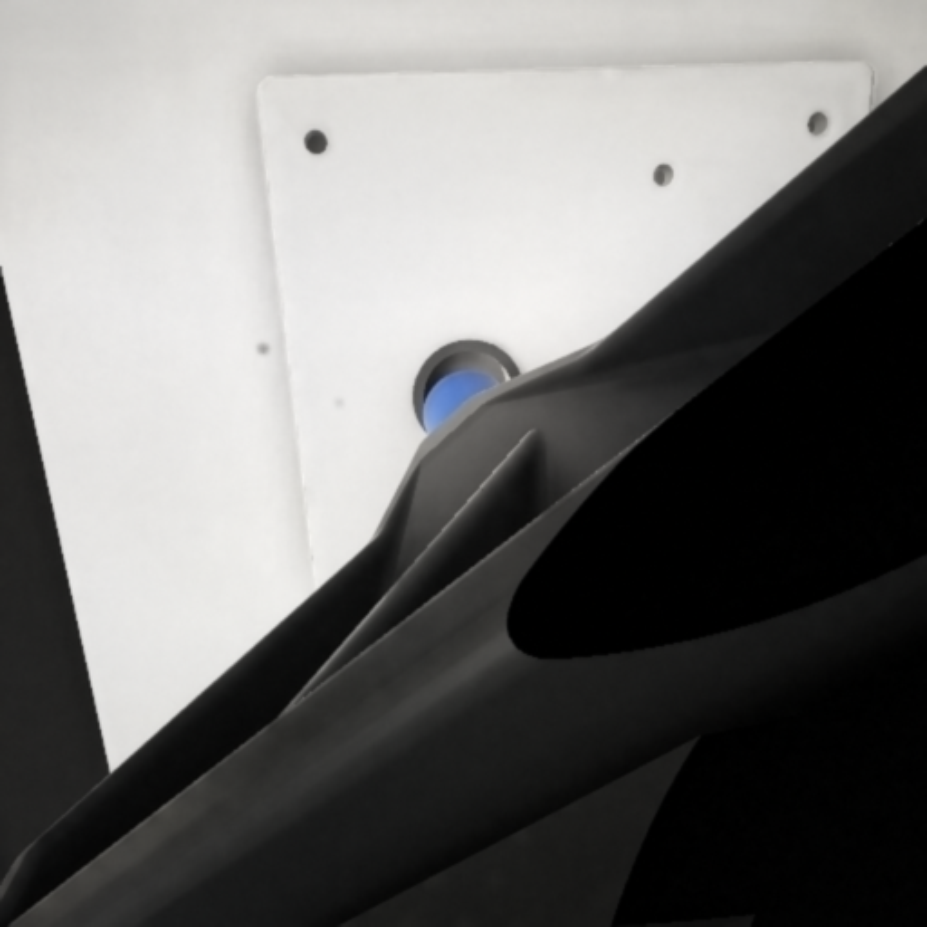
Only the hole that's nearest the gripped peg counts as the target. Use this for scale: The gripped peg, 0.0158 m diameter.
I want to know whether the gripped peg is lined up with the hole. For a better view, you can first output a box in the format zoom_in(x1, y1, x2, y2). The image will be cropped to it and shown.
zoom_in(380, 310, 570, 500)
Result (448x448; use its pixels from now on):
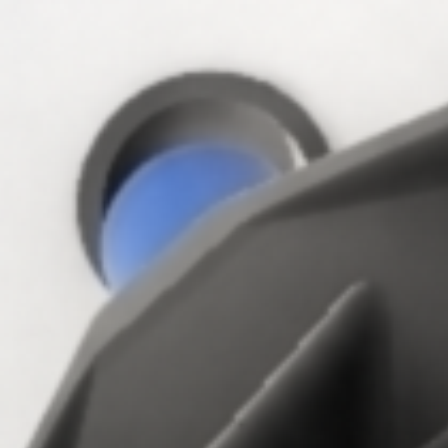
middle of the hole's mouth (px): [209, 205]
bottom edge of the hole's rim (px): [209, 310]
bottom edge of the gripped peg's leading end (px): [201, 340]
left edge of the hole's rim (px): [101, 207]
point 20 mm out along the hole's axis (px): [250, 253]
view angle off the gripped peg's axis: 19°
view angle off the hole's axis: 12°
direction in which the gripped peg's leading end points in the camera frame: [-0.17, -0.35, 0.92]
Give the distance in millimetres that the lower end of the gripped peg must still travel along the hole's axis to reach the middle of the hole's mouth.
Hard to tell when looking along the axis: probably 0 to 9 mm. A look from the side would help.
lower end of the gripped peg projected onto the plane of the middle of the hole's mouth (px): [192, 227]
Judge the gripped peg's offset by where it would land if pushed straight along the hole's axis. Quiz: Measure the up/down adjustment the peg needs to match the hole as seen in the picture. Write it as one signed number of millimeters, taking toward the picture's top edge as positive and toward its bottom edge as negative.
+1.7 mm
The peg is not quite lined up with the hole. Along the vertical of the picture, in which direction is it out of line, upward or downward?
Downward
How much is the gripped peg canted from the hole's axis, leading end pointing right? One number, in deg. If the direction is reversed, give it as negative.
-2
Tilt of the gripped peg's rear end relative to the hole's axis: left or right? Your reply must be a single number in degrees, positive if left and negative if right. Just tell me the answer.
-2
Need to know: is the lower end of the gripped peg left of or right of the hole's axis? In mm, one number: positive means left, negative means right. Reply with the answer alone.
1.4
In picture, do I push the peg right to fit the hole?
Yes
